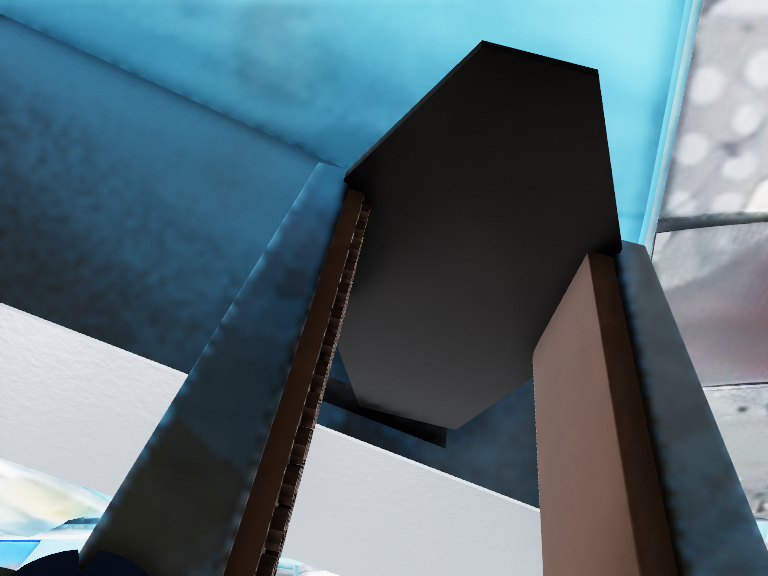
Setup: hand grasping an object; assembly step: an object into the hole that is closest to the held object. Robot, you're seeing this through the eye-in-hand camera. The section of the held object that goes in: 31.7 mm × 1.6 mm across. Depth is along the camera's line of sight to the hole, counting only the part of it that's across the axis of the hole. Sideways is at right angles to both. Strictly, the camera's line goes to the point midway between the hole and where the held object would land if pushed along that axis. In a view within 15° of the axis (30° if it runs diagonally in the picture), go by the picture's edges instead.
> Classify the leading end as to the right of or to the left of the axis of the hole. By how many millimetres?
Right, 9.4 mm

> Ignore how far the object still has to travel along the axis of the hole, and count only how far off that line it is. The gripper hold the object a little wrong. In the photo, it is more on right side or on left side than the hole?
Right side

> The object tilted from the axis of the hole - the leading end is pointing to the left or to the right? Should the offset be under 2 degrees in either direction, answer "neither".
Right

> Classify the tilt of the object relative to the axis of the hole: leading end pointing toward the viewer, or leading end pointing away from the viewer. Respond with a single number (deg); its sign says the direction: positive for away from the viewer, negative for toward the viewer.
10

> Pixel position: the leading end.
(408, 414)

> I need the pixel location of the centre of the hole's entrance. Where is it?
(349, 397)

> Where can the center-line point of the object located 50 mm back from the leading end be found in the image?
(498, 170)

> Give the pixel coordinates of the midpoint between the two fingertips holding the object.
(458, 282)

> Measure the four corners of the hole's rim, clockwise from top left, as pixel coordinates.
(251, 345), (447, 423), (445, 448), (242, 369)

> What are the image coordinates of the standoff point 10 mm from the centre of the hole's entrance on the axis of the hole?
(373, 359)

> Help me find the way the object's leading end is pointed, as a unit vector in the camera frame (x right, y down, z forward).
[-0.18, 0.68, 0.72]

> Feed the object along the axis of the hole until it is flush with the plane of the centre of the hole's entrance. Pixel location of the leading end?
(400, 424)
